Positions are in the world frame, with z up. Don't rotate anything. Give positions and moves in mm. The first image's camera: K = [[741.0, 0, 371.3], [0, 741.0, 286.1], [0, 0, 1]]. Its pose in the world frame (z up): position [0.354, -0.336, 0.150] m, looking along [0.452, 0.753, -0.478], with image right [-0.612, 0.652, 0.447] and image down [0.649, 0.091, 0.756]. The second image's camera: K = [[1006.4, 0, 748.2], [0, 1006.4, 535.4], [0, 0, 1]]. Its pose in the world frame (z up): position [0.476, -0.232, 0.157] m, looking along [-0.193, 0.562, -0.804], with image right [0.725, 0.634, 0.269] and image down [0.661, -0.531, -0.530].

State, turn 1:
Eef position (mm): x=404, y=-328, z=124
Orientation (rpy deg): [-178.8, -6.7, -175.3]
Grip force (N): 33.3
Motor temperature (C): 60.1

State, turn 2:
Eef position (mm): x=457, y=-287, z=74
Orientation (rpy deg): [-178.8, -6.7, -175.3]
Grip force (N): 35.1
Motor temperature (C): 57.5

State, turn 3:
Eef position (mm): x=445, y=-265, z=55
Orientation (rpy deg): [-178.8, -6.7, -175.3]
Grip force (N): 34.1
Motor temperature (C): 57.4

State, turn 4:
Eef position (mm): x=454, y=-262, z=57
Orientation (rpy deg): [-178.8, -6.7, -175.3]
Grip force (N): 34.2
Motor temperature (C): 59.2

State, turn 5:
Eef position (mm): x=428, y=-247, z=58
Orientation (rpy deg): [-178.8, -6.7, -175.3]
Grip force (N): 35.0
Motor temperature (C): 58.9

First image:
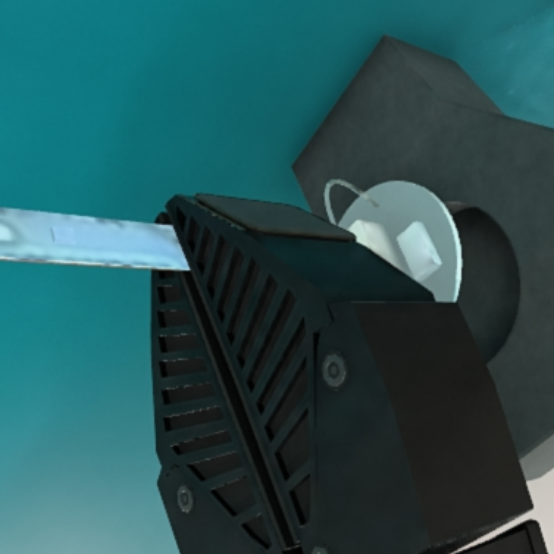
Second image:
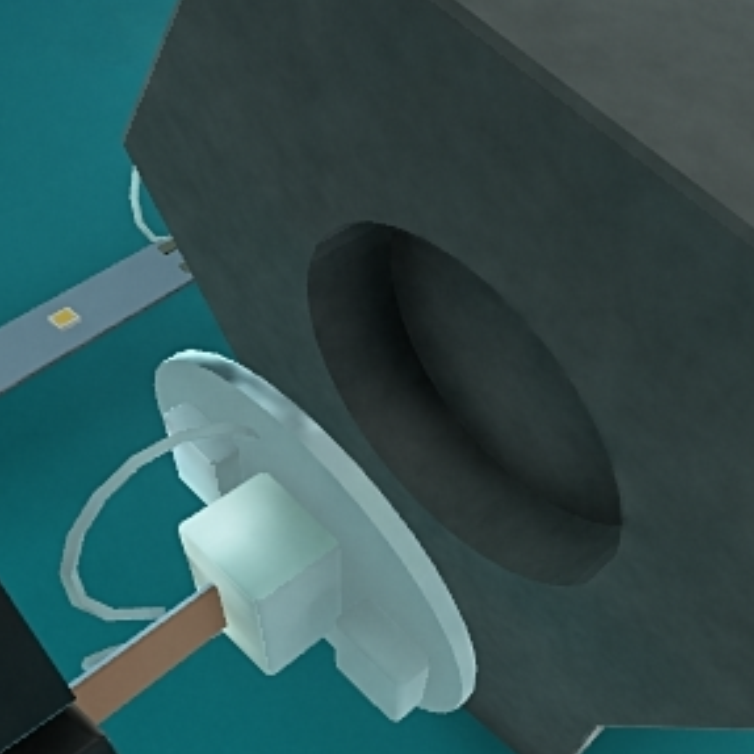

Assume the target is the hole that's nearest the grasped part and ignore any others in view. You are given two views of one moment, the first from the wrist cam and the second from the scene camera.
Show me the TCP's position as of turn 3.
x=445, y=-265, z=55
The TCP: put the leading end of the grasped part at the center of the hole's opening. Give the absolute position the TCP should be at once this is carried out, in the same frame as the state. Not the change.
x=427, y=-230, z=62
